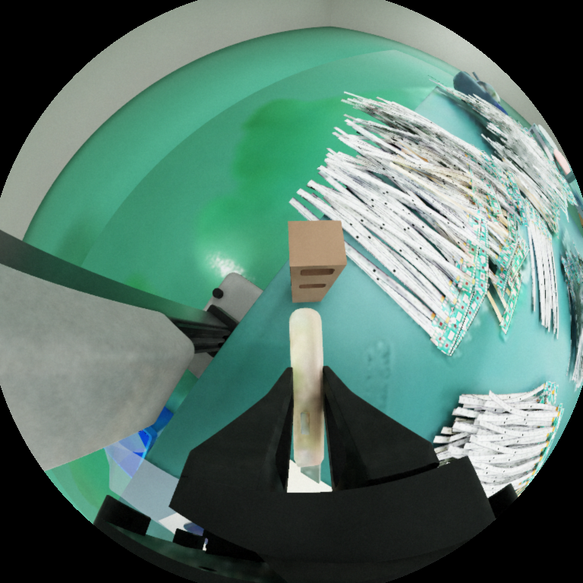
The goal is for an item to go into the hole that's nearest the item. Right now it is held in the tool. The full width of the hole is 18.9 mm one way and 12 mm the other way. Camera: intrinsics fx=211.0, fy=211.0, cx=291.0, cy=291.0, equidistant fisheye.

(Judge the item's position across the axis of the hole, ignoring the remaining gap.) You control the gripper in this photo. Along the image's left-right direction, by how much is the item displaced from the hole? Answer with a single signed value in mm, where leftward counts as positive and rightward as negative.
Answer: +8.0 mm
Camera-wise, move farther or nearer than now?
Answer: Nearer
